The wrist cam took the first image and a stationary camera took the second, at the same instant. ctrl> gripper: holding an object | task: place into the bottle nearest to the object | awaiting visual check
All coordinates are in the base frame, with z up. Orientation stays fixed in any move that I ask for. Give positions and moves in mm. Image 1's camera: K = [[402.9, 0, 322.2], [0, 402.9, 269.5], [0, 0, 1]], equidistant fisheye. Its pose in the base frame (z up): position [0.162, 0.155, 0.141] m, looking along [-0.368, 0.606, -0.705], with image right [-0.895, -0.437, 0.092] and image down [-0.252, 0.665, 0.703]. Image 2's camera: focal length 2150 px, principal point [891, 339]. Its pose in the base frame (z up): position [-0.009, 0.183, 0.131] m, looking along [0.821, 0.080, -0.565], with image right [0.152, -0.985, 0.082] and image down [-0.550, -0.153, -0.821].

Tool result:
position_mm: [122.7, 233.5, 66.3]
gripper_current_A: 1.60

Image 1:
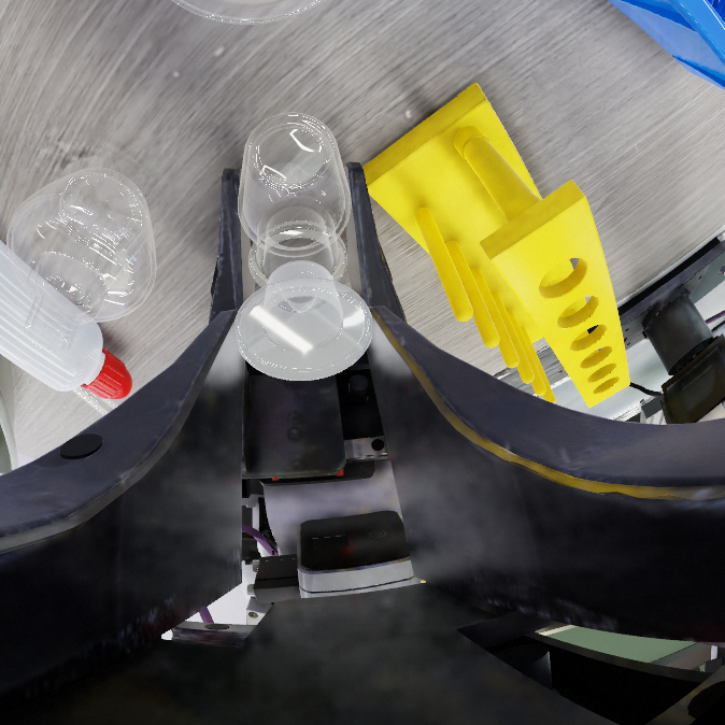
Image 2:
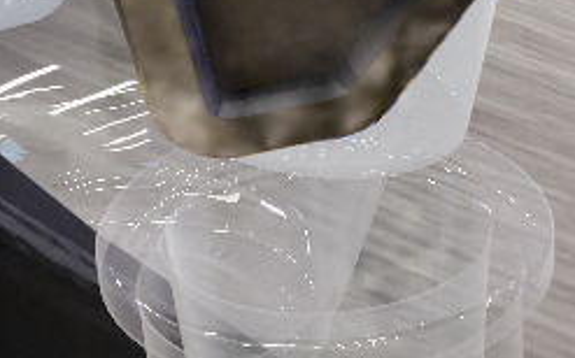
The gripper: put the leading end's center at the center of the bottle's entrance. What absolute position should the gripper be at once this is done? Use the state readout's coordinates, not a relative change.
[122.9, 233.5, 56.5]
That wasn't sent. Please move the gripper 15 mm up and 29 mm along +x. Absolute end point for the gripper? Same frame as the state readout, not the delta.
[151.7, 233.5, 81.3]
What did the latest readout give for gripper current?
1.60 A
